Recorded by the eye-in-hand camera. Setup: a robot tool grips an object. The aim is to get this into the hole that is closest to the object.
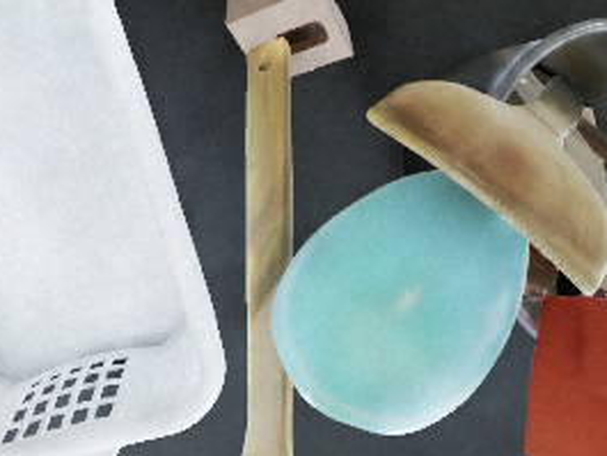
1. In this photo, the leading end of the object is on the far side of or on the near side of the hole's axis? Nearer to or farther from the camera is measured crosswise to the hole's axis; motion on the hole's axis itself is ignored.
Near side

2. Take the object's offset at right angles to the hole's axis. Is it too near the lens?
Yes

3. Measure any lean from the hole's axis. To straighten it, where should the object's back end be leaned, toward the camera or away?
It should be leaned toward the camera.

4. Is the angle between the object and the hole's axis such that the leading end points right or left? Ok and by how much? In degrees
0°

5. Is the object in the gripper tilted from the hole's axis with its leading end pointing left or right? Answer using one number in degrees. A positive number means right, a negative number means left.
0
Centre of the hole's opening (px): [301, 38]
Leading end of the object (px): [268, 46]
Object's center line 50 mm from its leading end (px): [268, 115]

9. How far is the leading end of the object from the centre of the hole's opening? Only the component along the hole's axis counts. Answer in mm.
Unclear from this far: probably 0 to 23 mm. A closer look would help.
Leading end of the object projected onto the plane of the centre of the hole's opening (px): [268, 35]
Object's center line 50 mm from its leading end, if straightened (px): [268, 102]
